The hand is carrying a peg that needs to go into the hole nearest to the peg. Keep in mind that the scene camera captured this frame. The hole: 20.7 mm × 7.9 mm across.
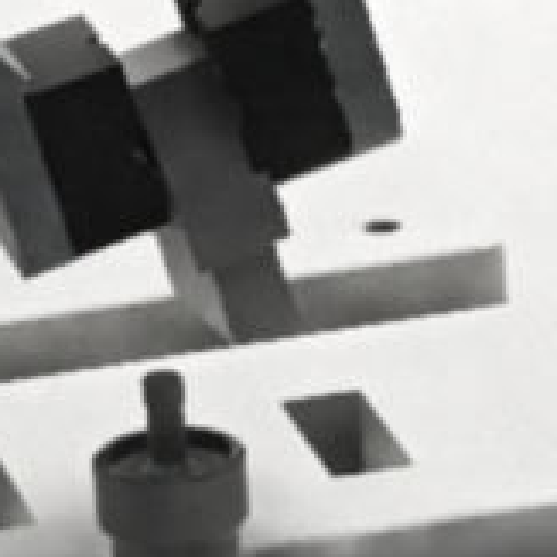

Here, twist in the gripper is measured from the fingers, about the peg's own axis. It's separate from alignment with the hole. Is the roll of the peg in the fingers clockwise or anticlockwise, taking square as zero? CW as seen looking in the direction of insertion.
Anticlockwise
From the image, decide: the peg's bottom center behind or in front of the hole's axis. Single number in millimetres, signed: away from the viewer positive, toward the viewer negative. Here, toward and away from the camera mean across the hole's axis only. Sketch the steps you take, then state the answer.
Bottom at (235, 306), hole at (346, 432)
Gap along the axis ≈ 14.1 mm
Pushed straight in, it lands at (246, 447)
Its miss has a component of 7.3 px toward the viewer
Scale that way ≈ 3.99 px/mm
Offset = 7.3 / 3.99 = 1.8 mm
So: -1.8
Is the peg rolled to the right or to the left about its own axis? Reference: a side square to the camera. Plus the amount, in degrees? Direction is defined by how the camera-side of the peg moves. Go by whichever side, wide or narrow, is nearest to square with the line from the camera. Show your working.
Across its bottom, its midline runs from (204, 319) to (267, 293)
Square to the camera, that would run from (202, 317) to (269, 295)
So it's rolled about 13° to the right
So: 13° right
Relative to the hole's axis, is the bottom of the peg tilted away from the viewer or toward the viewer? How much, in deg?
1° away
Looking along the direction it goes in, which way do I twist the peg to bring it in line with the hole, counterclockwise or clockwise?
Twist it 6° clockwise.
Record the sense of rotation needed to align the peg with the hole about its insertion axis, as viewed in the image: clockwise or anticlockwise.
clockwise
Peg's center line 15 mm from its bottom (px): (189, 161)
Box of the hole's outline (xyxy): [278, 388, 415, 477]
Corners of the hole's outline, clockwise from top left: (278, 401), (359, 388), (415, 464), (332, 477)
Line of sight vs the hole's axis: 68°
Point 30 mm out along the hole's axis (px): (323, 130)
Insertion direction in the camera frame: [0.08, 0.93, 0.36]
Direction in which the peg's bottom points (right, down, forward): [0.29, 0.88, 0.37]
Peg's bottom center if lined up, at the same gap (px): (335, 291)
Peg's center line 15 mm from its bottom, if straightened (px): (223, 154)
